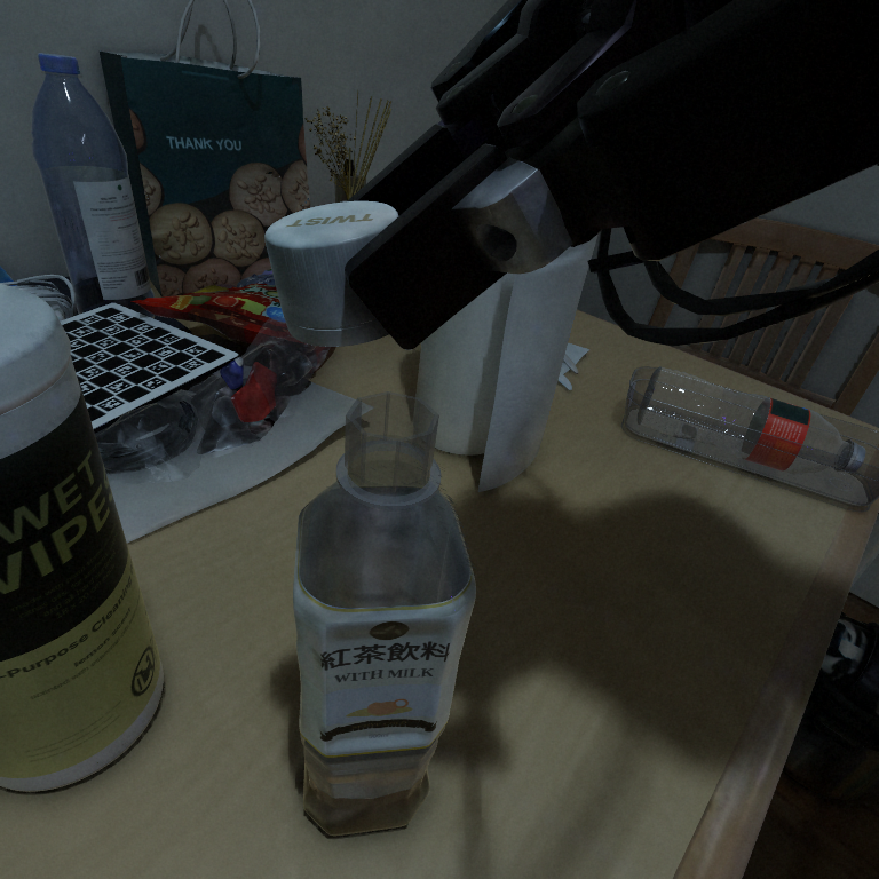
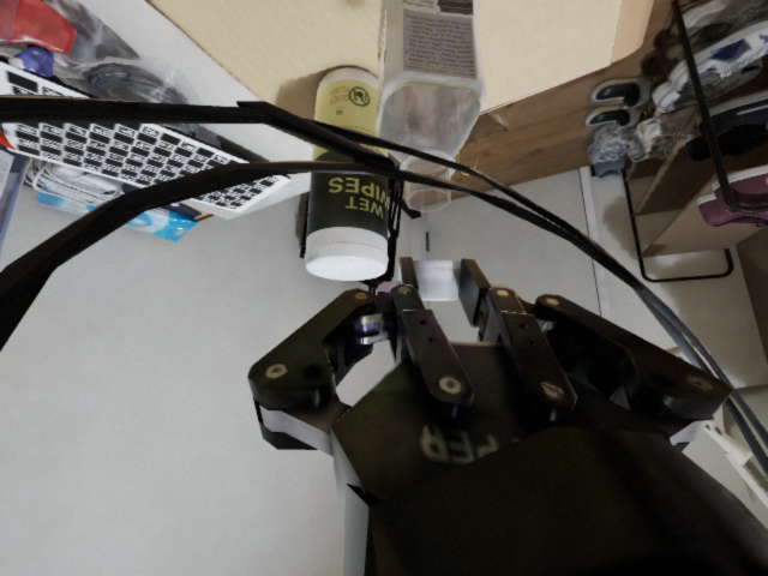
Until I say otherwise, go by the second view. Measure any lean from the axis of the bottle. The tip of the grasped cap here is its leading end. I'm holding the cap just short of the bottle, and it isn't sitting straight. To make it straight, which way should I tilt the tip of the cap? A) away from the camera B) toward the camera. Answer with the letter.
A
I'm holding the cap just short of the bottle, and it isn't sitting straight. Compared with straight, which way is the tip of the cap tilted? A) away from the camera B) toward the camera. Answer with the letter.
B
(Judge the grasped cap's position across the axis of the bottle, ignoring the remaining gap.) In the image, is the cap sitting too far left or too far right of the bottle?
Right
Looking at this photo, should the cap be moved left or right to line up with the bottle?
It should be moved left.
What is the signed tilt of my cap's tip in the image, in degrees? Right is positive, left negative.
2°
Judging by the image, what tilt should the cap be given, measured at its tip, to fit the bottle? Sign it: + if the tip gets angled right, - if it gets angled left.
-2°
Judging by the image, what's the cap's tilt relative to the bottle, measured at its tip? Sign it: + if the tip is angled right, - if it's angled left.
2°
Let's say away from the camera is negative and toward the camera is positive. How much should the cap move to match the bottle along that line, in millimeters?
+13 mm
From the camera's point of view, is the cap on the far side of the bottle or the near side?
The far side
